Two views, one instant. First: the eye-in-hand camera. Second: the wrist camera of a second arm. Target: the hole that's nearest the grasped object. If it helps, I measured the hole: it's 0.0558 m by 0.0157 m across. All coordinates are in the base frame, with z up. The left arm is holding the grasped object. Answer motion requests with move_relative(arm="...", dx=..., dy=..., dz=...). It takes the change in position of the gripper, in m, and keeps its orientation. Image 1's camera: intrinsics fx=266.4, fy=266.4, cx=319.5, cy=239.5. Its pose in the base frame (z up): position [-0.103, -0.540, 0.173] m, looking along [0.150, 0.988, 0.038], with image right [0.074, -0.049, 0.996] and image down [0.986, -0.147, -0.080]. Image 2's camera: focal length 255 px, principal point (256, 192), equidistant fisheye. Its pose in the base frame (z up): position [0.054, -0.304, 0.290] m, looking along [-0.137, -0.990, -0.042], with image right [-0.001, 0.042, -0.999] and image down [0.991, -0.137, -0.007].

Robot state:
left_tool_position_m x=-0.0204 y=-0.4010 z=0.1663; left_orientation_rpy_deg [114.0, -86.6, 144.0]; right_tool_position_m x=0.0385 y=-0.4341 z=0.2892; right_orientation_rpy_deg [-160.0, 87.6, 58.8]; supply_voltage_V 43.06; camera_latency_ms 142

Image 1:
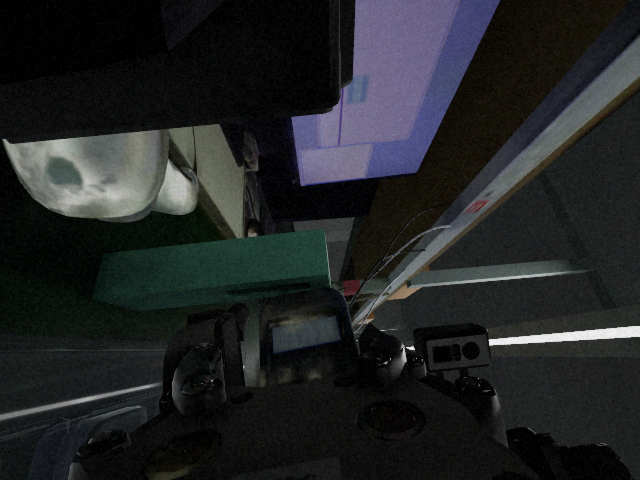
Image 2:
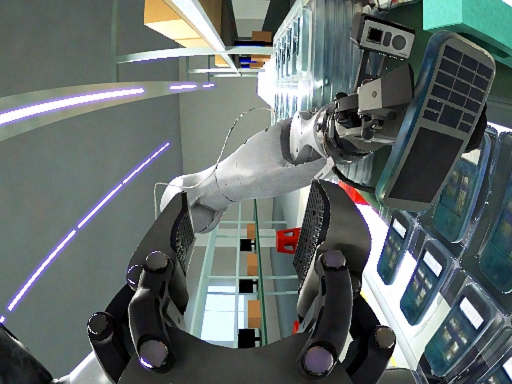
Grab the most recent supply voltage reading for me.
43.06 V
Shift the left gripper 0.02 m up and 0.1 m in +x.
move_relative(arm="left", dx=0.1000, dy=0.0000, dz=0.0200)
